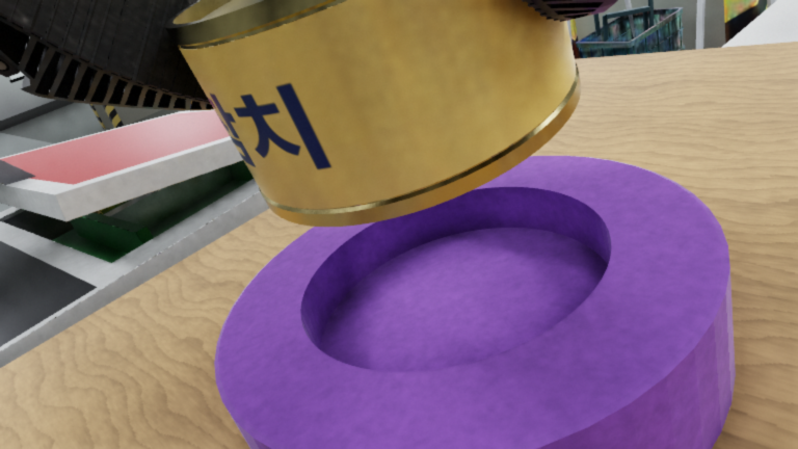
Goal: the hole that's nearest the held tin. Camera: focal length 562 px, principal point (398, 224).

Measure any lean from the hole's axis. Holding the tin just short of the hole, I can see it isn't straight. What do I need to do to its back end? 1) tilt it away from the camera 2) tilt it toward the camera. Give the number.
1
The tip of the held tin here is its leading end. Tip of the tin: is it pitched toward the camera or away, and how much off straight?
Away, 6°
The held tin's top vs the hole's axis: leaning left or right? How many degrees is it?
4 deg left
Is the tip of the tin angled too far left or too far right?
Too far right
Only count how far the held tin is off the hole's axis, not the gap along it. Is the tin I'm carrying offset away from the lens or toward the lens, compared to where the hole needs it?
It's offset away from the lens.
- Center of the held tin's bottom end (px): (413, 126)
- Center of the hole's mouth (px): (447, 260)
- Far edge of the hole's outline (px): (429, 199)
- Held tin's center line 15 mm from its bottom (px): (389, 65)
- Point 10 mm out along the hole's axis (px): (436, 226)
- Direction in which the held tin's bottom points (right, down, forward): [0.35, 0.79, 0.51]
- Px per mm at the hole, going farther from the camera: 2.0
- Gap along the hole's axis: 34 mm
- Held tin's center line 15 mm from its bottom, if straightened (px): (393, 62)
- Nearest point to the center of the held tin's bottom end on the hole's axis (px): (407, 132)
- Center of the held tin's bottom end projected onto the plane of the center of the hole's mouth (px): (451, 251)
